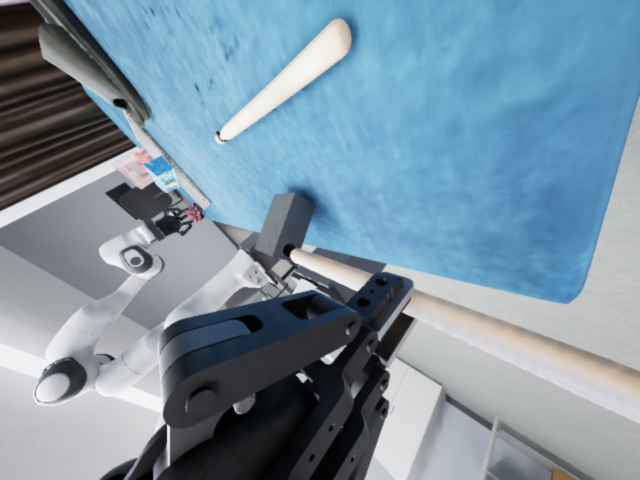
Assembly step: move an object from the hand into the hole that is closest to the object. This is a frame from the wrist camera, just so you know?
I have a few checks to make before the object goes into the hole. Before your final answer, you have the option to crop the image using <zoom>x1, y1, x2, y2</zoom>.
<zoom>240, 210, 340, 310</zoom>
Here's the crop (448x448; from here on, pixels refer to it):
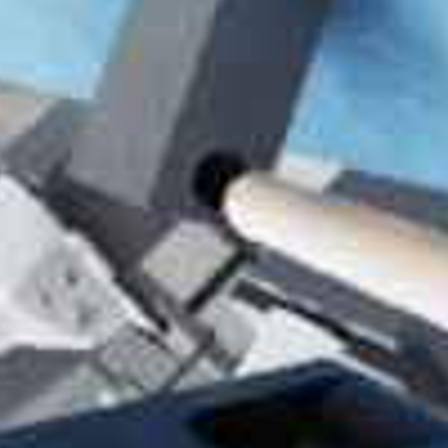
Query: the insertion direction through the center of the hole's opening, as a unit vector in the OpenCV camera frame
[-0.64, -0.13, 0.76]
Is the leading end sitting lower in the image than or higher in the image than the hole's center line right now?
lower
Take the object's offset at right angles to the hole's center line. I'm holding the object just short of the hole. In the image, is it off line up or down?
down
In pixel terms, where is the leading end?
(244, 198)
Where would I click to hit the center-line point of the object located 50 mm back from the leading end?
(384, 255)
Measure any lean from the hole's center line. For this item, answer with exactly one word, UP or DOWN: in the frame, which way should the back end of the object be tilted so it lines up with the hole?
UP
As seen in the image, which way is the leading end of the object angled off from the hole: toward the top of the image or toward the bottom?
top
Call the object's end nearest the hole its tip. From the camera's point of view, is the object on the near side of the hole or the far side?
The near side.
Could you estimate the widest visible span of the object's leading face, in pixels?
53 px
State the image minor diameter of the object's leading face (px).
43 px
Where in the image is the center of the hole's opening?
(220, 179)
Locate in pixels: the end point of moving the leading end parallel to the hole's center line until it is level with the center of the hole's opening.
(201, 183)
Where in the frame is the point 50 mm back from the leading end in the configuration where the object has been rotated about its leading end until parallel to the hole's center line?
(387, 247)
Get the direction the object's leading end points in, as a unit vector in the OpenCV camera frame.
[-0.63, -0.16, 0.76]
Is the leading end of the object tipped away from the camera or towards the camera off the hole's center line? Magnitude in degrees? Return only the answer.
away, 0.2°
